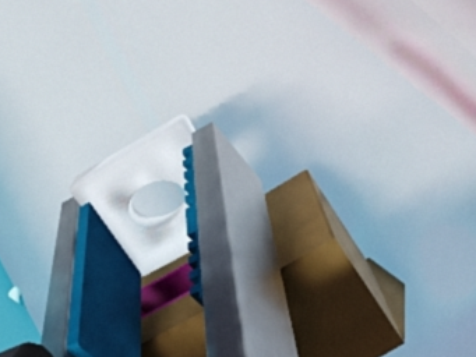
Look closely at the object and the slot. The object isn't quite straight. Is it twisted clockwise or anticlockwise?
clockwise
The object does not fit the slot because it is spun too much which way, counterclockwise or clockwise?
clockwise
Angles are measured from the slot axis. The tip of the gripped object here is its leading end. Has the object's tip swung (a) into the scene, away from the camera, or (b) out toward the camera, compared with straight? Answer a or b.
b
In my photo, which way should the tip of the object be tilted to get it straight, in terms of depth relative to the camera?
Away from the camera
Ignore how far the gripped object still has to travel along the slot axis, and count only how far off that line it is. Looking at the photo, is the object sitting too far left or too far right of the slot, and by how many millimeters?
Too far right, 4.3 mm
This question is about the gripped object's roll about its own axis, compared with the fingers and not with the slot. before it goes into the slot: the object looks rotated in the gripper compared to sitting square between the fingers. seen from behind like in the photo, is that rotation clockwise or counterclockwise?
counterclockwise
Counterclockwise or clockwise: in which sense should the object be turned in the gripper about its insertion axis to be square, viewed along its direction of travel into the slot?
Clockwise
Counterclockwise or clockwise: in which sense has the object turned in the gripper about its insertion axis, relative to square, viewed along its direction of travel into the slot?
Counterclockwise
